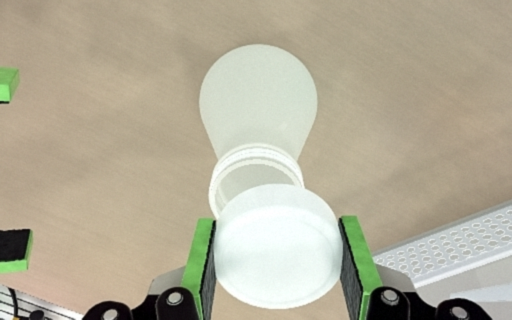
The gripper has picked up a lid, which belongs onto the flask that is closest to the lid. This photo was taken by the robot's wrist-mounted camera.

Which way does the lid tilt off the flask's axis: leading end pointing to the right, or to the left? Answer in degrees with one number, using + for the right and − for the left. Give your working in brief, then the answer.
Leading end at (276, 234)
10 mm back along its center line: (277, 249)
If it were straight, that would be at (277, 249)
The difference has a component of 0.2 px to the left
At about 2.37 px/mm, that's 0.2 / 2.37 = 0.1 mm
Its rear end leans asin(0.1 / 10) = 1° that way, so its leading end points to the right
Final answer: 1
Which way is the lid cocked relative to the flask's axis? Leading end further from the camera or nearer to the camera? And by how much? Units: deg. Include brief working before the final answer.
Leading end at (276, 234)
10 mm back along its center line: (277, 249)
If it were straight, that would be at (277, 249)
The difference has a component of 0.6 px further from the camera
At about 1.88 px/mm, that's 0.6 / 1.88 = 0.3 mm
Its rear end leans asin(0.3 / 10) = 2° that way, so its leading end points nearer to the camera
Final answer: Nearer, 2°
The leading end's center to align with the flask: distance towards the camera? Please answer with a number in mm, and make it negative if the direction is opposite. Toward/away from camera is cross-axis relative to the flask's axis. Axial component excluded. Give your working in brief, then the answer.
Leading end at (276, 234), flask at (257, 201)
Gap along the axis ≈ 18.6 mm
Pushed straight on, it lands at (275, 211)
Its miss has a component of 9.8 px further from the camera
Scale that way ≈ 1.73 px/mm
Offset = 9.8 / 1.73 = 5.7 mm
Final answer: 5.7
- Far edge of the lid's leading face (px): (277, 279)
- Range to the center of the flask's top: 18.2 cm
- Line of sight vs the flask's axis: 32°
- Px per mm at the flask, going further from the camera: 1.8
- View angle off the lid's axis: 39°
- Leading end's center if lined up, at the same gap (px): (257, 224)
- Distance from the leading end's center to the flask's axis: 10.1 mm
